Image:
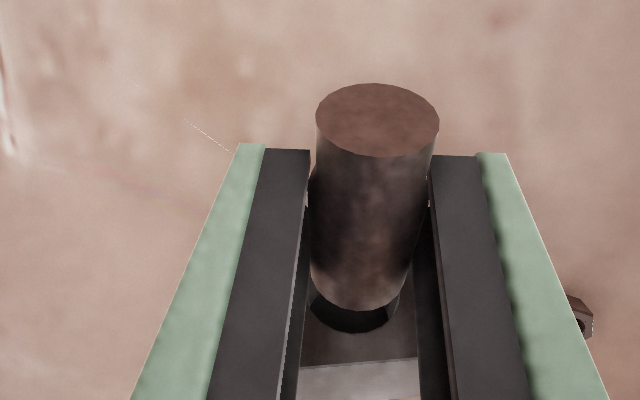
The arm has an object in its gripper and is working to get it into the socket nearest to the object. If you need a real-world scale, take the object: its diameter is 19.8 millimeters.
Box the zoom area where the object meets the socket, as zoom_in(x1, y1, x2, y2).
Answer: zoom_in(160, 40, 520, 400)
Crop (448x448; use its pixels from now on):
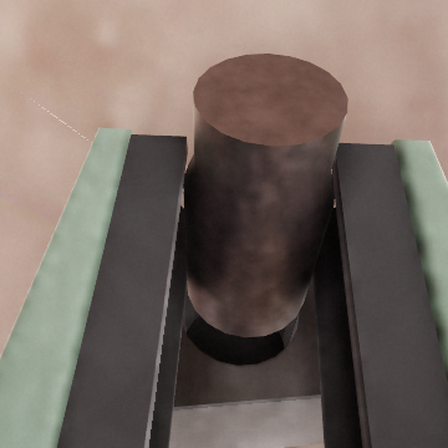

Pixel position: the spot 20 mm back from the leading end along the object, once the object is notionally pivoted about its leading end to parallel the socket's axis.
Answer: [256, 205]

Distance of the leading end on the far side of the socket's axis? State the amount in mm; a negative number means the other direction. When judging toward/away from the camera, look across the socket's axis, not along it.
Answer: -3.2

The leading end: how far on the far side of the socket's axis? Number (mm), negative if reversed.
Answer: -3.2

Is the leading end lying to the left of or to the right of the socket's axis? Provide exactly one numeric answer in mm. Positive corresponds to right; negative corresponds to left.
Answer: 0.6

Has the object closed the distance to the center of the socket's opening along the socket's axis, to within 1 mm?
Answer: no

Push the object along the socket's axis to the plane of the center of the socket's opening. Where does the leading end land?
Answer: [240, 322]

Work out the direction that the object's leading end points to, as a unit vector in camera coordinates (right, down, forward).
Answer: [0.00, 0.67, 0.74]

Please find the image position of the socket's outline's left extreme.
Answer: [180, 298]

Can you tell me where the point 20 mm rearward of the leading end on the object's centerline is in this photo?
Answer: [255, 203]

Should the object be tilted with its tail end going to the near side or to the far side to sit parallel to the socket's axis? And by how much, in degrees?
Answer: 0.8 deg to the near side

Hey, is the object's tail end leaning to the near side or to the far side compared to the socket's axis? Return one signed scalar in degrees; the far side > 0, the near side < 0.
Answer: 0.8

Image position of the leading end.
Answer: [245, 282]

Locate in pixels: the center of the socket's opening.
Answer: [239, 307]
